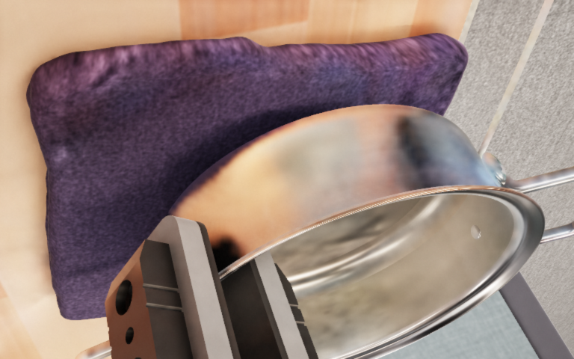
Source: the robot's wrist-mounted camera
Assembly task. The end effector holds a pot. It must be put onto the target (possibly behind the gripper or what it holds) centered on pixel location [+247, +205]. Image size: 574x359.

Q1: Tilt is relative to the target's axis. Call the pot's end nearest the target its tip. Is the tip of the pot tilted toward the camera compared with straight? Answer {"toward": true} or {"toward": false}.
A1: {"toward": true}
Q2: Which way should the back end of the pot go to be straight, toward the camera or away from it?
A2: Toward the camera, by 3°.
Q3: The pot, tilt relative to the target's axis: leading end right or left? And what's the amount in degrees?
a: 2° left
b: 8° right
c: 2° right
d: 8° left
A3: c
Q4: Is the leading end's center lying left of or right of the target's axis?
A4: Right
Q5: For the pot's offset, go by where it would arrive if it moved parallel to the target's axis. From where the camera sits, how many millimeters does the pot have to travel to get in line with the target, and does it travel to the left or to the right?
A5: 16 mm, to the left
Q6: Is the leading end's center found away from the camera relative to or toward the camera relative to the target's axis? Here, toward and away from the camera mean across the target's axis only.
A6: Toward
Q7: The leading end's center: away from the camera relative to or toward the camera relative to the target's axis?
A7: Toward
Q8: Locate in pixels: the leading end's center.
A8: (313, 206)
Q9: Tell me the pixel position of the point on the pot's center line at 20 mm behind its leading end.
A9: (339, 271)
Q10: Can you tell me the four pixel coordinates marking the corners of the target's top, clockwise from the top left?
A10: (36, 74), (485, 55), (358, 274), (44, 333)
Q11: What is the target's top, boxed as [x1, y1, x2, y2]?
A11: [36, 55, 485, 333]
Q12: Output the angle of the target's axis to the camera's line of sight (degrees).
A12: 56°
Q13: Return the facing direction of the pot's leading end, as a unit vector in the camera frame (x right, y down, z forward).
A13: [-0.31, -0.79, 0.52]
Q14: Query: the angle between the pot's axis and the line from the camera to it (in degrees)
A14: 62°
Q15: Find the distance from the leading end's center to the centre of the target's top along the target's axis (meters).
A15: 0.012 m
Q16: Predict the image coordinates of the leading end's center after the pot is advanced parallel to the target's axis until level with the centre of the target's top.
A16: (298, 174)
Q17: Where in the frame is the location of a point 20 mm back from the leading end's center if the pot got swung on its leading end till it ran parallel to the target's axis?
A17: (342, 268)
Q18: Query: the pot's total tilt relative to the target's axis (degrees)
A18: 4°
